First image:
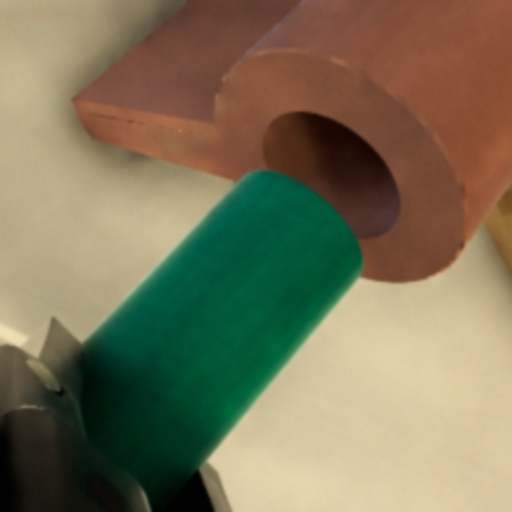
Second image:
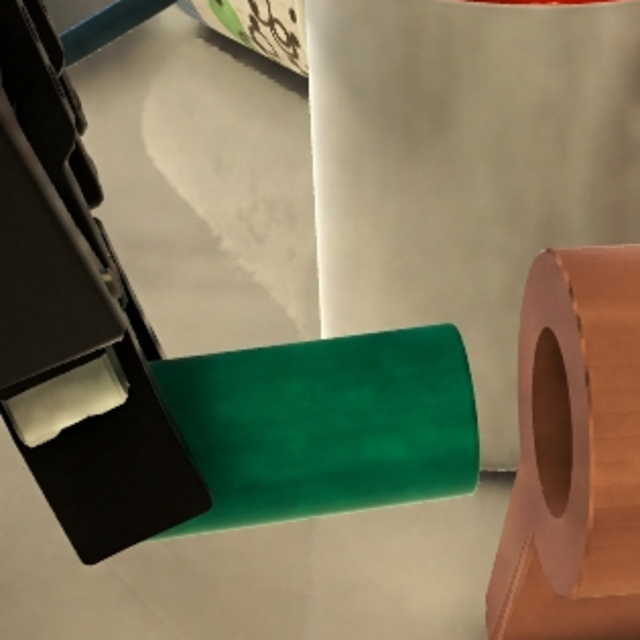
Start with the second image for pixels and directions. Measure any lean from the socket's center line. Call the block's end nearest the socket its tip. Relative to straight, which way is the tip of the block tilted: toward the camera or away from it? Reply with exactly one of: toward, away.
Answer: toward
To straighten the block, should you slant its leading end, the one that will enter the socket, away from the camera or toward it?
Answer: away
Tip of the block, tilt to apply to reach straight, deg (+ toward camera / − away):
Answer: -2.0°
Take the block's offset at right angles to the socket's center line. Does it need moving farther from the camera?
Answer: Yes.
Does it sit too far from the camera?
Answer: No.
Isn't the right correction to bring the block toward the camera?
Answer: No
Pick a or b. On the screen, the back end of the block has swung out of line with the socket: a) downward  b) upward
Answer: a
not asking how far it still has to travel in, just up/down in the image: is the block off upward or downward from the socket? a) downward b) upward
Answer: b
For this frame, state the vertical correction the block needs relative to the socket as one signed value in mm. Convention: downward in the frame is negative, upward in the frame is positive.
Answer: -3.3 mm
